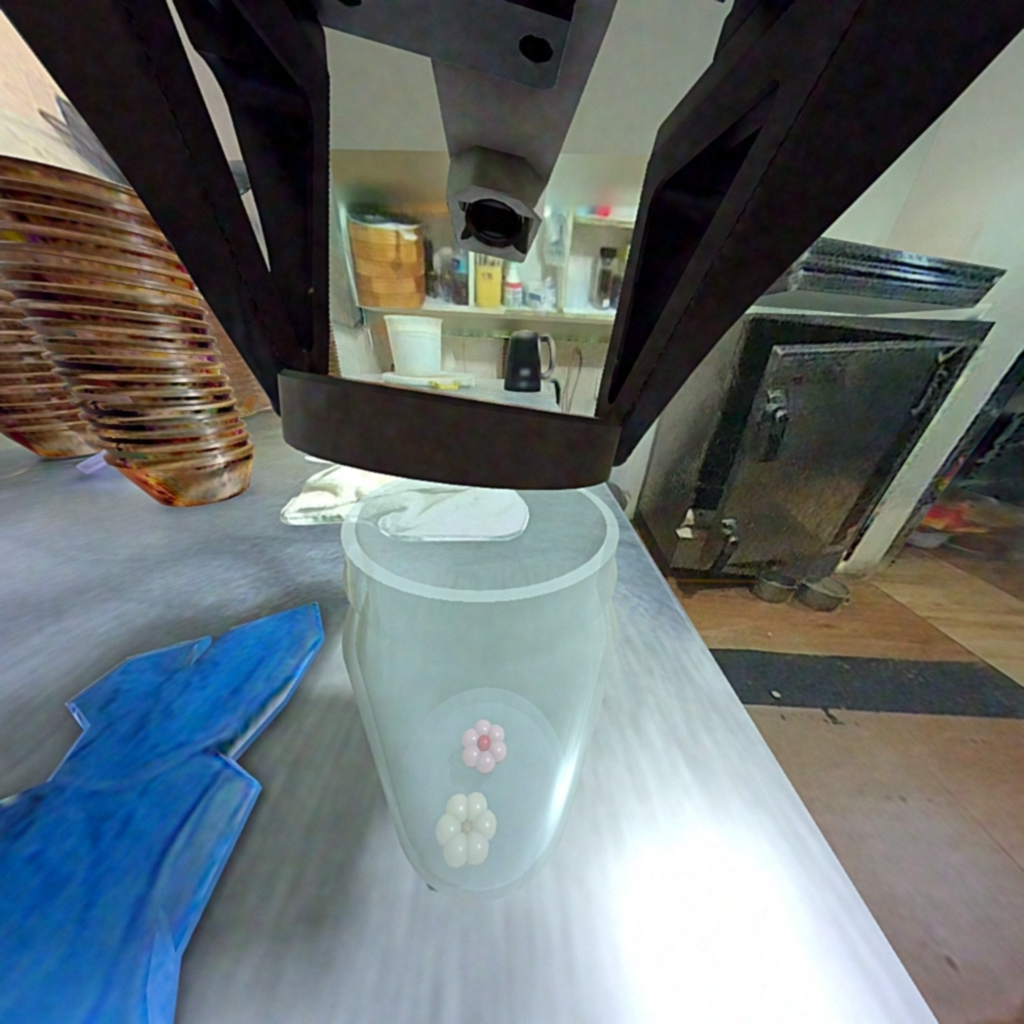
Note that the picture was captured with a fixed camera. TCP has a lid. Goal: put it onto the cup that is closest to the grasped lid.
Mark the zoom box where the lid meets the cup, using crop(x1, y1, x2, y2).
crop(170, 270, 730, 830)
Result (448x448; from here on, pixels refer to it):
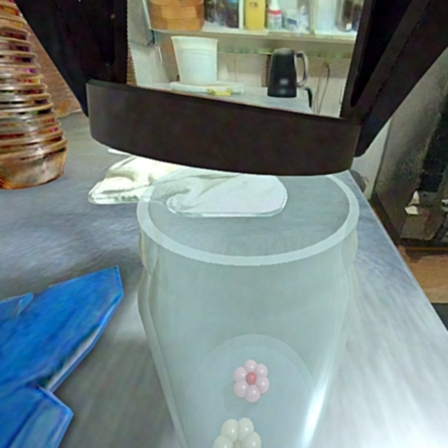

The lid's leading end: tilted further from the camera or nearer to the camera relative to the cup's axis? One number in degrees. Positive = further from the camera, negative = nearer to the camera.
-7.8

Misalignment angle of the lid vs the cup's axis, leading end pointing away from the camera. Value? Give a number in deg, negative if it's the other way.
-7.8

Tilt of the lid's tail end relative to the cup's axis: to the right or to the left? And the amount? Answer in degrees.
7.1° right

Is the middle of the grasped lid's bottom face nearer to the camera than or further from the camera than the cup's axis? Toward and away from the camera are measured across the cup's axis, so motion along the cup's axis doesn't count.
further

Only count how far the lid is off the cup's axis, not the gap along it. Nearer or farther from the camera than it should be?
farther

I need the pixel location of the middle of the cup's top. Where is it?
[252, 191]

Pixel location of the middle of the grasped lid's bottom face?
[233, 141]

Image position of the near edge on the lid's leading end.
[230, 172]

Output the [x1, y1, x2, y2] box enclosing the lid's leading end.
[91, 122, 351, 176]

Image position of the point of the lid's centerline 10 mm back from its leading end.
[236, 107]

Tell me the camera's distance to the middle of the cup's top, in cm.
7.4 cm

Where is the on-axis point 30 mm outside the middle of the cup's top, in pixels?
[252, 78]

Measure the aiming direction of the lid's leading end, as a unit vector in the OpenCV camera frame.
[-0.15, 0.93, 0.32]

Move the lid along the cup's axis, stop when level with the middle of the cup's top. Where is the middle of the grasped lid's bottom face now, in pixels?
[234, 175]

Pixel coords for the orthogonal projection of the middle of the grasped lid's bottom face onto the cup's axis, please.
[252, 154]

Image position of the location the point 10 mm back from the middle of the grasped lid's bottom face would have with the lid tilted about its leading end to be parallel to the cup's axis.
[232, 107]
